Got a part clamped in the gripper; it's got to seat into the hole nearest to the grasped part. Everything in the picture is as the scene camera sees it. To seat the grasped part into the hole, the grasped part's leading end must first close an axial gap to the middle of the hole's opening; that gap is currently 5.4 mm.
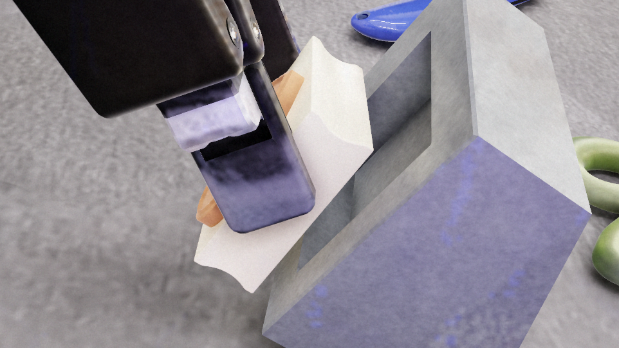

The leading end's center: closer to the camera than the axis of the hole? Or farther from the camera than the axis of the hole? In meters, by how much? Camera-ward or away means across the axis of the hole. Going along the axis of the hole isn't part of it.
Farther, 0.0111 m

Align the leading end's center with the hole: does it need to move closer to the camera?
Yes

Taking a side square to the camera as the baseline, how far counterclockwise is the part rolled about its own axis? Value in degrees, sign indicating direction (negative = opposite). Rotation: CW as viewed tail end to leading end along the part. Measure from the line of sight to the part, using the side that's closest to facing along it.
-25

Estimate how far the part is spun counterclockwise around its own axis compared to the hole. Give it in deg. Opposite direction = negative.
11

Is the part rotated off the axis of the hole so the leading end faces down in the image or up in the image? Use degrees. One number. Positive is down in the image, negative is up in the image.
0

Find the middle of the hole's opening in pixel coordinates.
[365, 148]

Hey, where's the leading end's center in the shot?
[311, 174]

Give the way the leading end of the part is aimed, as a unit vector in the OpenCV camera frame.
[0.81, 0.51, 0.27]

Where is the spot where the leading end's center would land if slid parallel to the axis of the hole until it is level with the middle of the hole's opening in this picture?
[327, 184]

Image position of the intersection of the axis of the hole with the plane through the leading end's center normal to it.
[349, 137]
